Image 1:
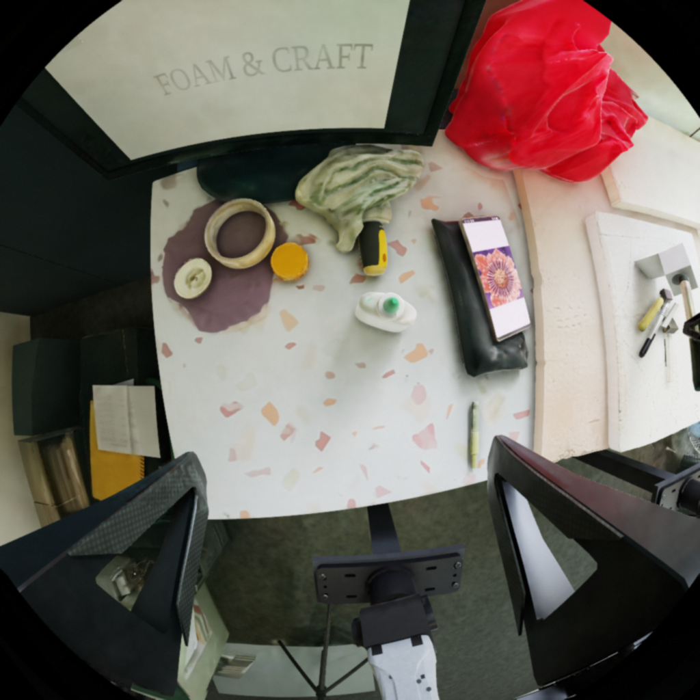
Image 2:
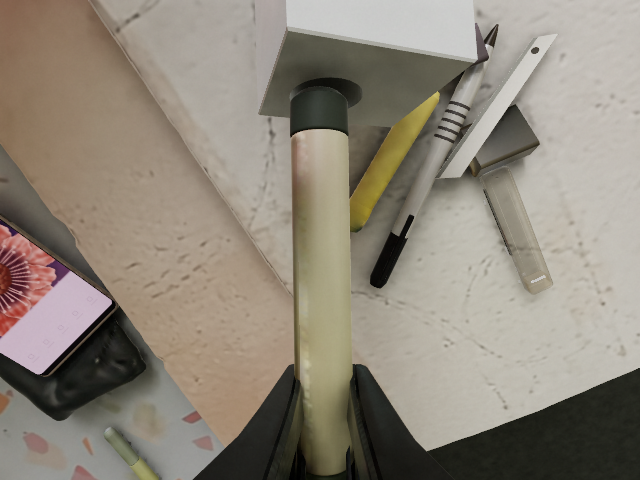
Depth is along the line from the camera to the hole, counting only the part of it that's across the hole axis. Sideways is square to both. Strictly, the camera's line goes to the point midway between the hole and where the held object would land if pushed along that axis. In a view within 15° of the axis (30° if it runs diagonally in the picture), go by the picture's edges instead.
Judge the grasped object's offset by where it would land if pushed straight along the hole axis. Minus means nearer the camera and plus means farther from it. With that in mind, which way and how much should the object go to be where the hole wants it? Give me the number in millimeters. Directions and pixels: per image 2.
+9.4 mm
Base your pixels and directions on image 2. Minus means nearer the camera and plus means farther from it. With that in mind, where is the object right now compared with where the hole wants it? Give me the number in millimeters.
-9.4 mm
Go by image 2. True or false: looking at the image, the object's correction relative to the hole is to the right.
True
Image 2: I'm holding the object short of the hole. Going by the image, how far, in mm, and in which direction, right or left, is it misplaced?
2.0 mm, left
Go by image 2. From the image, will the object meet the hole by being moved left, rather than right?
No
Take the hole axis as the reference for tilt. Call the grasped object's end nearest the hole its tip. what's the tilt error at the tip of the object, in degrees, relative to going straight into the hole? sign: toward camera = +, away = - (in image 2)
+3°
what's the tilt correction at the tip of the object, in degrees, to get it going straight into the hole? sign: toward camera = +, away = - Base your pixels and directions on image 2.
-3°
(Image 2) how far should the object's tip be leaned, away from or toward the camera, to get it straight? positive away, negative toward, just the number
+3°
